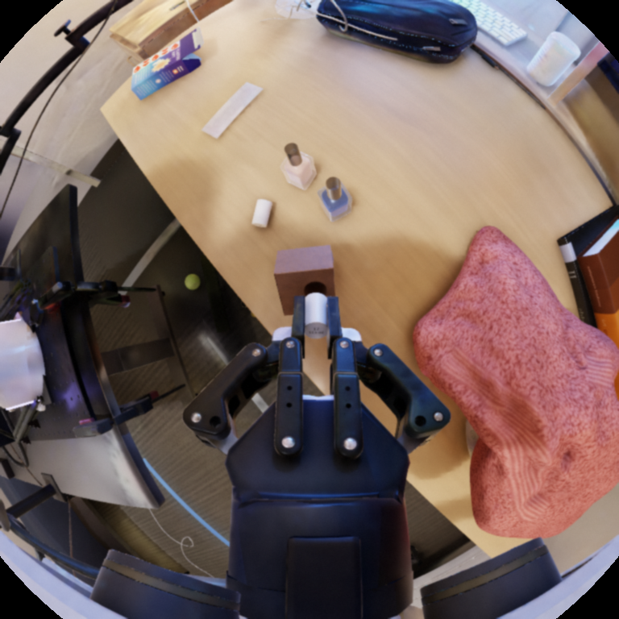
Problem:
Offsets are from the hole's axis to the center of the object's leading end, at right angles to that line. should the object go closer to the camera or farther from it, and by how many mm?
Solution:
farther from the camera, 6 mm
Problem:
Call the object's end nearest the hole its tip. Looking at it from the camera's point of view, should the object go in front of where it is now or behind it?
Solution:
behind
